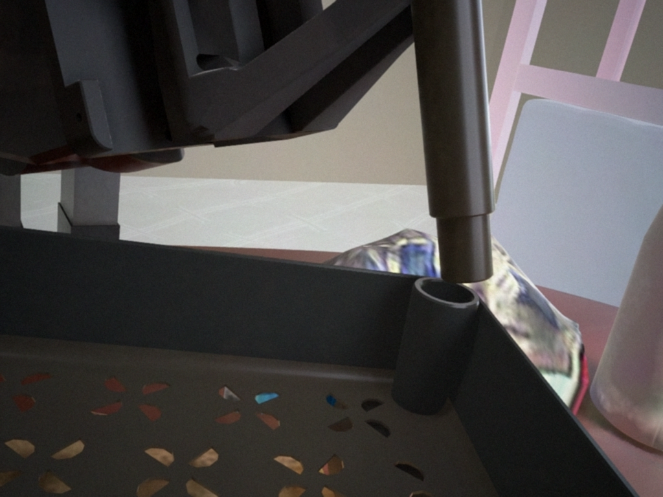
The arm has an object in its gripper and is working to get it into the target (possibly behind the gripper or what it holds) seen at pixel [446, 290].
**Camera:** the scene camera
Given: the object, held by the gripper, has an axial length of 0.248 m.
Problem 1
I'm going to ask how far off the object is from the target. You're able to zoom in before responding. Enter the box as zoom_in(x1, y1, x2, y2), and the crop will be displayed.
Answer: zoom_in(330, 110, 560, 340)
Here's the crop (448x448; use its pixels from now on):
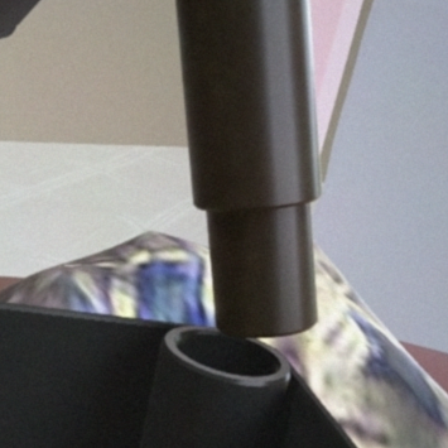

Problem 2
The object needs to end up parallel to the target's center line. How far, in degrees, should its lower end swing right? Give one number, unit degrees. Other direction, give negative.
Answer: -19

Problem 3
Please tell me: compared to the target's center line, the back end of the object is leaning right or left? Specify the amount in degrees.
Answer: 19° left

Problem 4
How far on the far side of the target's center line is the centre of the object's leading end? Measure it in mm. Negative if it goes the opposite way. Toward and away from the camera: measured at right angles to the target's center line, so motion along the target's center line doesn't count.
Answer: 1

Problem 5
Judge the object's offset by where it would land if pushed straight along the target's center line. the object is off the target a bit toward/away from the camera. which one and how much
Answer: away, 1 mm

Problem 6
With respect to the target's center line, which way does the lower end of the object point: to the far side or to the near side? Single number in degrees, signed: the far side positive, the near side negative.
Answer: -5
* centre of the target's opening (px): (227, 352)
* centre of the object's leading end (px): (266, 326)
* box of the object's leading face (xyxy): [216, 314, 318, 339]
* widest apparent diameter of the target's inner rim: 105 px
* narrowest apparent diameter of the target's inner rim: 37 px
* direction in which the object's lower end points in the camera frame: [0.12, 0.98, 0.18]
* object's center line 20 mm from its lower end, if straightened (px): (305, 185)
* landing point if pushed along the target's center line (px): (258, 357)
